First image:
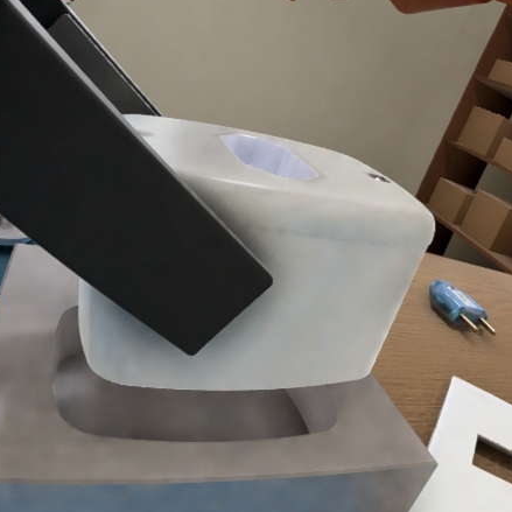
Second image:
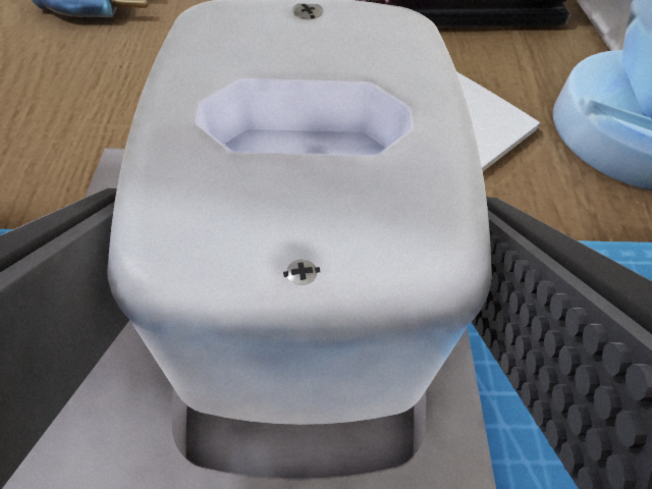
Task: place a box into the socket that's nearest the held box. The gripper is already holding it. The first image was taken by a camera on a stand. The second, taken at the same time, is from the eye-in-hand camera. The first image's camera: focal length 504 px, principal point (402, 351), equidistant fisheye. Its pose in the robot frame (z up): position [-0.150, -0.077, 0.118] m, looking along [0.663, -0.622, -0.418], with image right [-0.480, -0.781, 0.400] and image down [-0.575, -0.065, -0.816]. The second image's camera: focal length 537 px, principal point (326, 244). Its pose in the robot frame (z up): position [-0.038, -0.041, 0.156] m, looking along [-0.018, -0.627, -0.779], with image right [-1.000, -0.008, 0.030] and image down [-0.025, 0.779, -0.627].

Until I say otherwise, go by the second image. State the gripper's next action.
Tilt the box's rear end 4° away from the camera, pivoting on its lower end. Move the box 5 mm towards the camera. Then guide it straight in.
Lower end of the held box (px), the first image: (223, 321)
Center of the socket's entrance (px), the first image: (193, 364)
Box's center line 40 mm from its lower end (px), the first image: (258, 182)
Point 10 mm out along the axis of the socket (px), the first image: (200, 334)
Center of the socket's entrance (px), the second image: (302, 314)
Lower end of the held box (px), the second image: (303, 263)
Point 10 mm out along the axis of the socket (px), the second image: (301, 293)
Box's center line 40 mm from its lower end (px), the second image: (305, 145)
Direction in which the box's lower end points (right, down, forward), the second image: [-0.04, 0.58, 0.82]
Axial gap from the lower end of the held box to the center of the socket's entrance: 15 mm
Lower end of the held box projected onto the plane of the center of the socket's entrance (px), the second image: (303, 296)
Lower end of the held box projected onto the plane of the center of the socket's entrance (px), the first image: (211, 365)
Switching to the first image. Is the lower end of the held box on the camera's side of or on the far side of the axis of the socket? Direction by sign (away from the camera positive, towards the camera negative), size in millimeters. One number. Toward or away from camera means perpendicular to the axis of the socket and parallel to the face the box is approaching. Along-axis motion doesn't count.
2
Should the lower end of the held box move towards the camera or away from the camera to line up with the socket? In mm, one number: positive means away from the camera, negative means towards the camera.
-2
